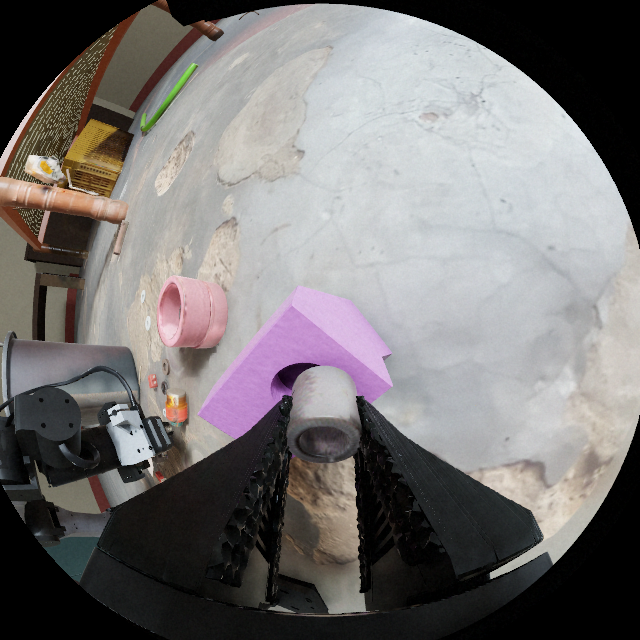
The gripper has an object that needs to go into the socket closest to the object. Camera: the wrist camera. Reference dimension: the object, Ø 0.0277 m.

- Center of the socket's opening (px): (306, 392)
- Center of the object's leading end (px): (324, 390)
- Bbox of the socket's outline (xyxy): [270, 362, 341, 417]
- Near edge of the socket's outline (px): (306, 362)
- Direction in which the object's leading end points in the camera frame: [0.01, -0.40, 0.92]
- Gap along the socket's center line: 1.1 mm
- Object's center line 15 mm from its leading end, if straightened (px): (324, 414)
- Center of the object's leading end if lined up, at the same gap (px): (305, 394)
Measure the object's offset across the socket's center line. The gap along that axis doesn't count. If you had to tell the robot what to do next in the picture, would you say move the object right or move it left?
I'd say move it left.
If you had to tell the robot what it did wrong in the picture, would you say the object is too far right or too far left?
I'd say it's too far right.
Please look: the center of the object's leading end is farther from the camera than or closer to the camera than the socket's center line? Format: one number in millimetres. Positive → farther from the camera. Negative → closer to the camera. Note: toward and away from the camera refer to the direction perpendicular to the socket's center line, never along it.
-2.4
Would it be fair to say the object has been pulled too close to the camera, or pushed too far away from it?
pulled
